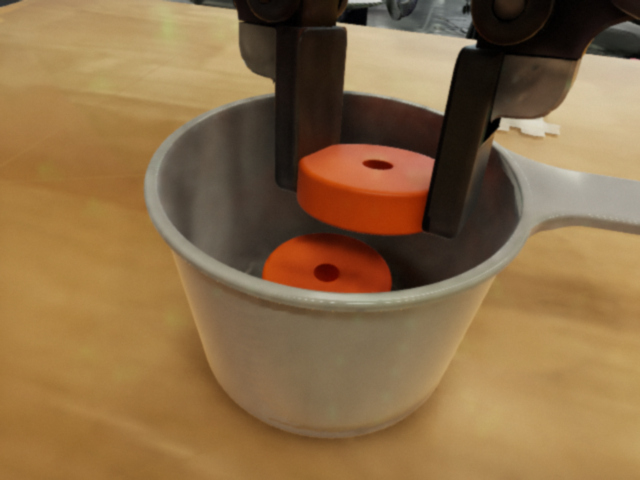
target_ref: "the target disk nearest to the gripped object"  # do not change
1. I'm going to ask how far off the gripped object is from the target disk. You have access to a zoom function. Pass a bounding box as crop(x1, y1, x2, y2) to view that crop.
crop(160, 80, 520, 440)
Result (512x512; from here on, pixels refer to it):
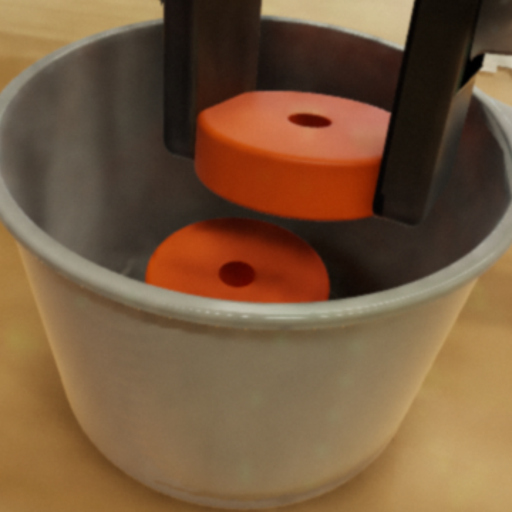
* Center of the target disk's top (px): (237, 273)
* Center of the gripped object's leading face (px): (299, 175)
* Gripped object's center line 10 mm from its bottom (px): (307, 120)
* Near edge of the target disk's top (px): (226, 346)
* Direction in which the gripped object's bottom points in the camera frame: [-0.07, 0.89, 0.46]
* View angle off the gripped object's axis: 68.1°
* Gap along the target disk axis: 25.0 mm
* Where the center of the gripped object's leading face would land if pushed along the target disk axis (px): (285, 277)
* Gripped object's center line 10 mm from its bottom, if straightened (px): (306, 126)
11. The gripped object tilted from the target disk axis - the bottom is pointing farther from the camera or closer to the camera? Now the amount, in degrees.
13.3° closer
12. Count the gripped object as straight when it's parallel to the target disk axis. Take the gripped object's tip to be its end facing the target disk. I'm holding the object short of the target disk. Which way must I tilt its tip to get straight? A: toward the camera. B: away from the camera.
B
